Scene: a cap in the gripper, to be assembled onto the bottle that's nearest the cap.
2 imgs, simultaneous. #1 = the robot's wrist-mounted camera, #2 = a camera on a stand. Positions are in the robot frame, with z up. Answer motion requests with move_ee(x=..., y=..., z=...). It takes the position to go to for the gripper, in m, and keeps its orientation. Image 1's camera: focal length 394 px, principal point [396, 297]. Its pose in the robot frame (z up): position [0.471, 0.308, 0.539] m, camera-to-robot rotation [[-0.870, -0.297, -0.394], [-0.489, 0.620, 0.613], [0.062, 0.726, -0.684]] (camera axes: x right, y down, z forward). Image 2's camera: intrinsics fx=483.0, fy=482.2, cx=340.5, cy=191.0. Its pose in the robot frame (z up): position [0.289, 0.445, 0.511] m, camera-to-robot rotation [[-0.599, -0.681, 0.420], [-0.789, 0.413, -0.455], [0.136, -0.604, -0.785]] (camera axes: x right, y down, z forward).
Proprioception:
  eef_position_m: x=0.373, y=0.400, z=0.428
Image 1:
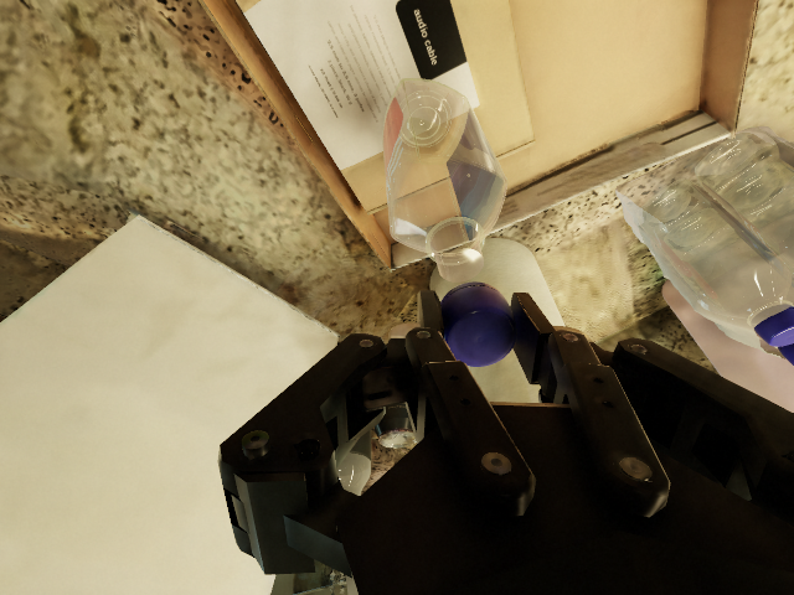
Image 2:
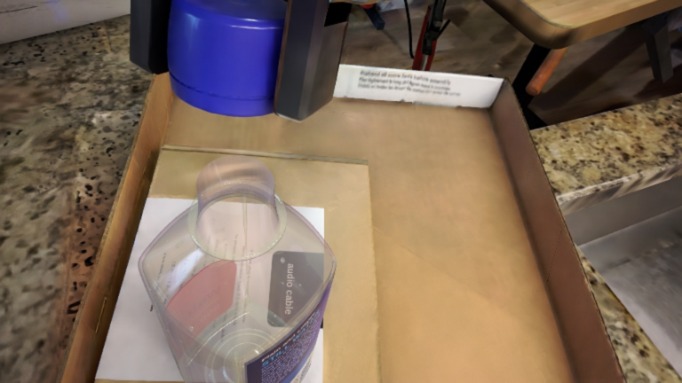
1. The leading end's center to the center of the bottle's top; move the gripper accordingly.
move_ee(x=0.370, y=0.402, z=0.395)
